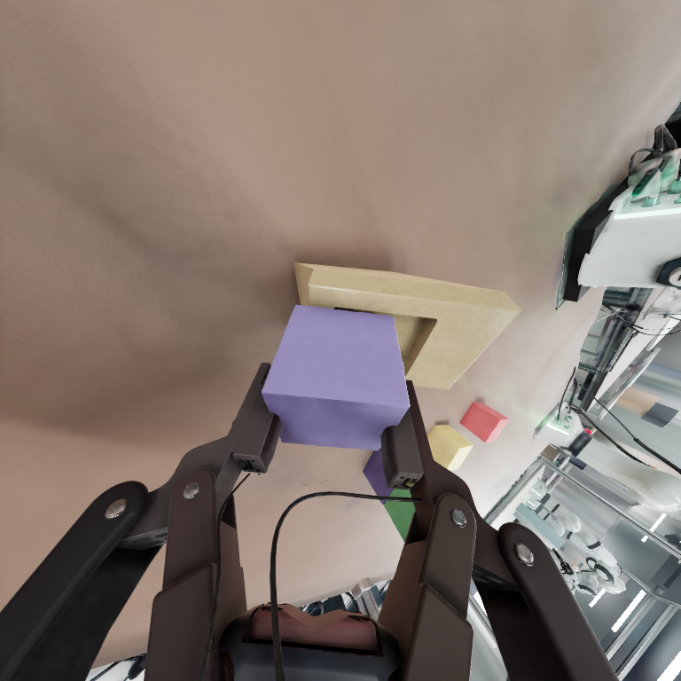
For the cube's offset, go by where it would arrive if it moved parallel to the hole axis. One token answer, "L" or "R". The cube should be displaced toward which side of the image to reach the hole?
R
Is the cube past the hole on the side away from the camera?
No
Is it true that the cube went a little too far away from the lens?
No
